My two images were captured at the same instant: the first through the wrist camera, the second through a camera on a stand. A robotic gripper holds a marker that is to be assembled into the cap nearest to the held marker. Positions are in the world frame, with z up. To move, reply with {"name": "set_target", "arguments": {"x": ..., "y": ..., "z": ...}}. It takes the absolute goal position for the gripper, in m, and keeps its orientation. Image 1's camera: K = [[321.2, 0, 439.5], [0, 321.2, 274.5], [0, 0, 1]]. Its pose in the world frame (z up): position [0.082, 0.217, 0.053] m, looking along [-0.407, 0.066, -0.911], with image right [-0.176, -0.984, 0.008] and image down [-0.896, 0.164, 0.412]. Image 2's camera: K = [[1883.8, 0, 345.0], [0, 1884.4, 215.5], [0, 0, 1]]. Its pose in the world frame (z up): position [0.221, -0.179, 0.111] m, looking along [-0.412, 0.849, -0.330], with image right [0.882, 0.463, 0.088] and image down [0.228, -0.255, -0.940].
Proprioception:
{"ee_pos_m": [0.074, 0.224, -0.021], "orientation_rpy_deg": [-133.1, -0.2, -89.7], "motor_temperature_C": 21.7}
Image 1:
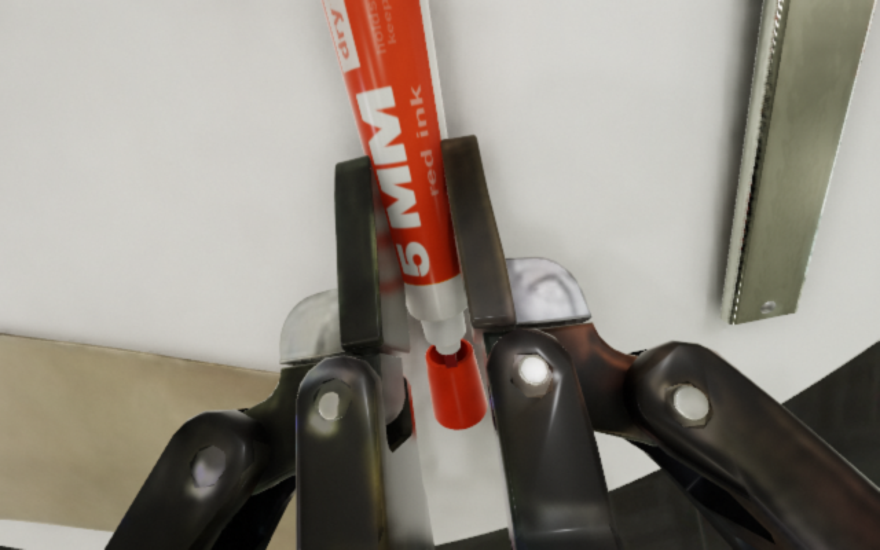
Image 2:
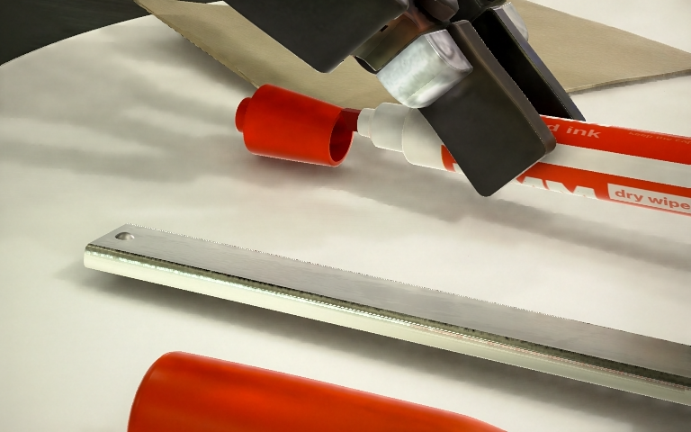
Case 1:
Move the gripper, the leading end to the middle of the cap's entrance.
{"name": "set_target", "arguments": {"x": 0.074, "y": 0.225, "z": -0.027}}
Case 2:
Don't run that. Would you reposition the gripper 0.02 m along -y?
{"name": "set_target", "arguments": {"x": 0.074, "y": 0.204, "z": -0.021}}
